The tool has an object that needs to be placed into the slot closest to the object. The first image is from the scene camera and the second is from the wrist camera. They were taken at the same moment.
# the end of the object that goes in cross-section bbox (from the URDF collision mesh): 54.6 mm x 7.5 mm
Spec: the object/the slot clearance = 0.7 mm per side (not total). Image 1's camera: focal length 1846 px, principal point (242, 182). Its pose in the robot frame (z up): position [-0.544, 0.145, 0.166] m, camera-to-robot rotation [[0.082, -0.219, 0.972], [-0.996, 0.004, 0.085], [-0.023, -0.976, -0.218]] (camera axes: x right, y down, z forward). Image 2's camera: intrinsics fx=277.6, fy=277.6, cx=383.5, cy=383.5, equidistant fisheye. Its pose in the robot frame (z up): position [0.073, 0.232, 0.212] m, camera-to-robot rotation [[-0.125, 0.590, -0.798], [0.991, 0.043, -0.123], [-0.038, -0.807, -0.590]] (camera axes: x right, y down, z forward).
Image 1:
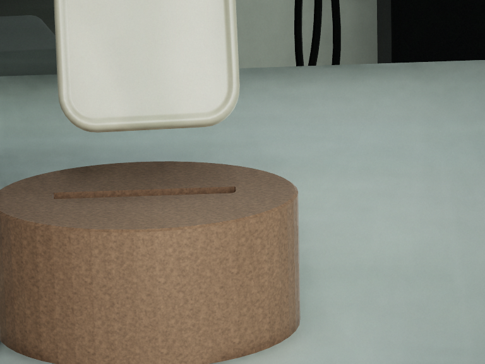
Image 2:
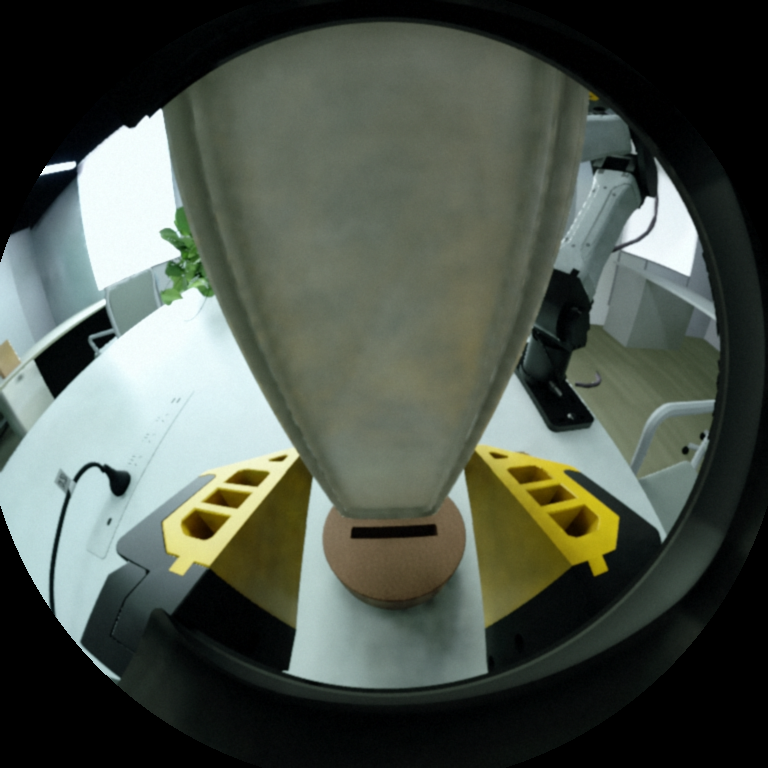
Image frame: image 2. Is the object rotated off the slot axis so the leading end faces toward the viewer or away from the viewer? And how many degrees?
Away, 14 deg

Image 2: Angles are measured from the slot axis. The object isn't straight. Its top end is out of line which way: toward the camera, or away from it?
toward

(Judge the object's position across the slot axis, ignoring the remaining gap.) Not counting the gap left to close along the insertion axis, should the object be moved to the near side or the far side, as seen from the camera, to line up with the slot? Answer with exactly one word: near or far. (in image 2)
near

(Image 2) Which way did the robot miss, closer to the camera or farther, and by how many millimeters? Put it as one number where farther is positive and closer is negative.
+4 mm

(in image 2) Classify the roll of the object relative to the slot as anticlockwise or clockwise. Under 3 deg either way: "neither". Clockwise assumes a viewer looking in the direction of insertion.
neither

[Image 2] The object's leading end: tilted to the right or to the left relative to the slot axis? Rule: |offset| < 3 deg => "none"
none
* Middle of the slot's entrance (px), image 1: (144, 192)
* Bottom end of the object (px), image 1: (150, 129)
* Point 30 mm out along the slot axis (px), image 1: (140, 95)
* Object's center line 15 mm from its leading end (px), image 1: (148, 79)
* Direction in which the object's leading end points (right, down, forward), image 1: [0.05, 1.00, -0.02]
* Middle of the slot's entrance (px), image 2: (394, 532)
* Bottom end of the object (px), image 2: (389, 513)
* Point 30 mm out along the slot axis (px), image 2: (393, 511)
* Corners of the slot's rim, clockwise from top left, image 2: (351, 526), (436, 523), (437, 535), (350, 538)
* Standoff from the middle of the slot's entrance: 20 mm
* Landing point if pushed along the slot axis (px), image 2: (390, 527)
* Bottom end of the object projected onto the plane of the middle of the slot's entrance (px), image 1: (152, 195)

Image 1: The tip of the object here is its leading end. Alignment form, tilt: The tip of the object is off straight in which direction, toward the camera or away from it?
The tip is off straight by 14° toward the camera.

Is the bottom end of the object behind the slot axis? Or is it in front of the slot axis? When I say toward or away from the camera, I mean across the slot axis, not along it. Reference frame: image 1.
In front

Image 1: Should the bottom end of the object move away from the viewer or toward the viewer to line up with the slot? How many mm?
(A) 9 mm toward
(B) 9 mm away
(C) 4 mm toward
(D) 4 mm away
D
